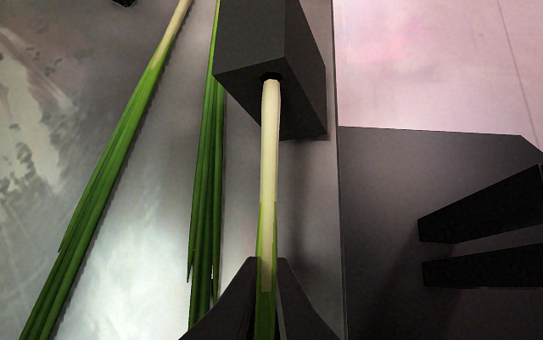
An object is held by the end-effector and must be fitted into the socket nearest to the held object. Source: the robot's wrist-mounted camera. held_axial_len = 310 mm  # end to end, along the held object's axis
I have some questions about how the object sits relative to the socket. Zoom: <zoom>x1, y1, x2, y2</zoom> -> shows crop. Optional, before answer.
<zoom>210, 40, 310, 140</zoom>
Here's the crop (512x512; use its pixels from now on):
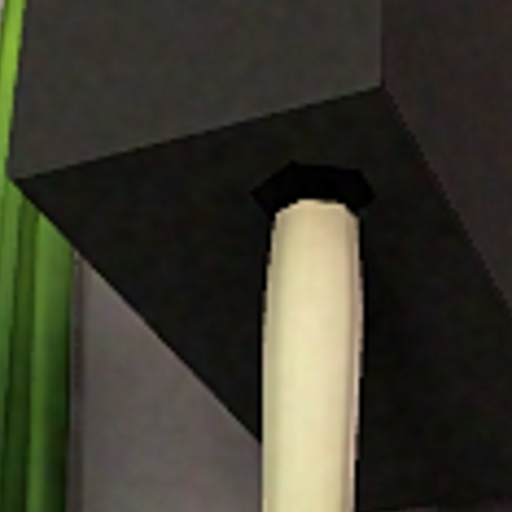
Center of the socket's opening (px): (316, 199)
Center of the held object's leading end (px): (316, 201)
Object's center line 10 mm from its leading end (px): (313, 329)
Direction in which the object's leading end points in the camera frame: [0.03, -0.99, 0.17]
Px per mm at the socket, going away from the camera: 8.2
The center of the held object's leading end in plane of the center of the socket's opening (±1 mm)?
Yes
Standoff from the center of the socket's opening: 0.2 mm
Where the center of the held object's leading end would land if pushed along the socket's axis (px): (317, 198)
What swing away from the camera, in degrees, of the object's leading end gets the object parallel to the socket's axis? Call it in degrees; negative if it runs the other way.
10.5
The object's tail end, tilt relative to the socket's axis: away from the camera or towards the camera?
Away
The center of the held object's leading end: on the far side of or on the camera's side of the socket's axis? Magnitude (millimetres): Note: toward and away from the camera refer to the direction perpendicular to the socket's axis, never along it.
Camera's side, 0.1 mm
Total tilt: 10.6°
